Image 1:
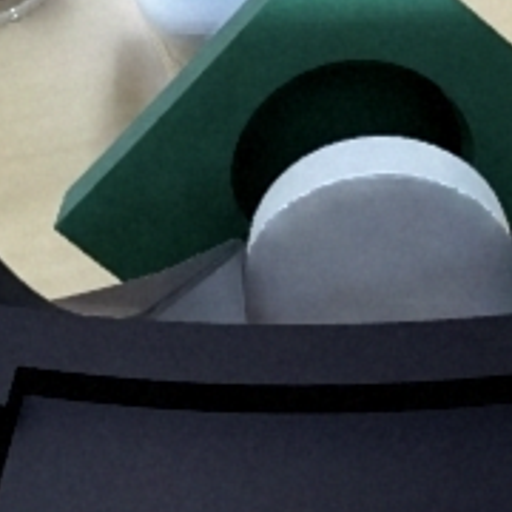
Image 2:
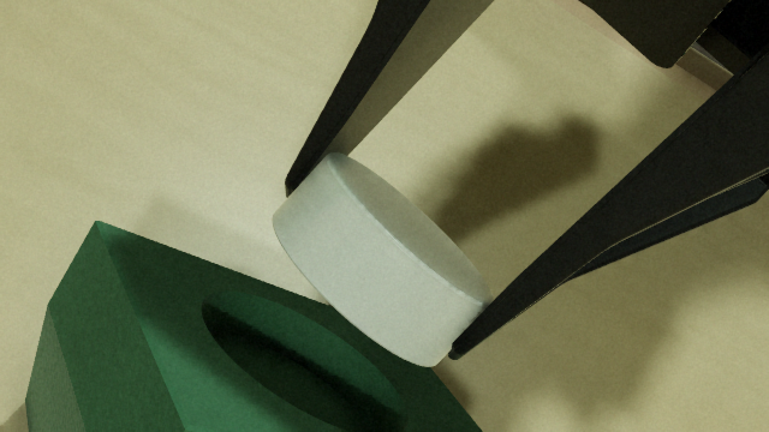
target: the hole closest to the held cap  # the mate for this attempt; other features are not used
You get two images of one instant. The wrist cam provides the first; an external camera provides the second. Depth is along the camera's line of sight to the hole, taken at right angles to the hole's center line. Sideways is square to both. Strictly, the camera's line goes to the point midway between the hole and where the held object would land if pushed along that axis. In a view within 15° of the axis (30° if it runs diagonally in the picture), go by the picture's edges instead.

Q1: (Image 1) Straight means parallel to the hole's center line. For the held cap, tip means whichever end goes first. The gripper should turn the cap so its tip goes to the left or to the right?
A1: So the tip goes to the left.

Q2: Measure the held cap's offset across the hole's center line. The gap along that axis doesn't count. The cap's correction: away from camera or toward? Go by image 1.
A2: Toward the camera.

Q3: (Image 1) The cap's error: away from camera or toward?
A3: Away from the camera.
